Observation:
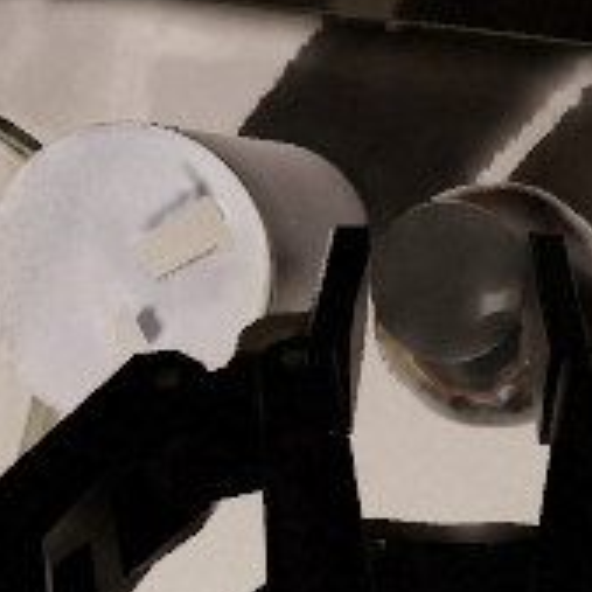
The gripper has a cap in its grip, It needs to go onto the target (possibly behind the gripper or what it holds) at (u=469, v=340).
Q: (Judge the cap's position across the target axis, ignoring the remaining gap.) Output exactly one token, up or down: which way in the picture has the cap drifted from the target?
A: up
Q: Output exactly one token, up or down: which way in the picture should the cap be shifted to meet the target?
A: down
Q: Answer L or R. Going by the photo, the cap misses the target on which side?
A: L
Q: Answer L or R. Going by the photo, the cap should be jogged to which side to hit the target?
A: R
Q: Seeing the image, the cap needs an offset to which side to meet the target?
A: The right
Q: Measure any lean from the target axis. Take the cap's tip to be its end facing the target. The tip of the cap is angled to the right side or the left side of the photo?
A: It is angled to the left side.
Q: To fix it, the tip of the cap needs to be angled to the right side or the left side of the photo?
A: It needs to be angled to the right side.
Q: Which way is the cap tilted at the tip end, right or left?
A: Left
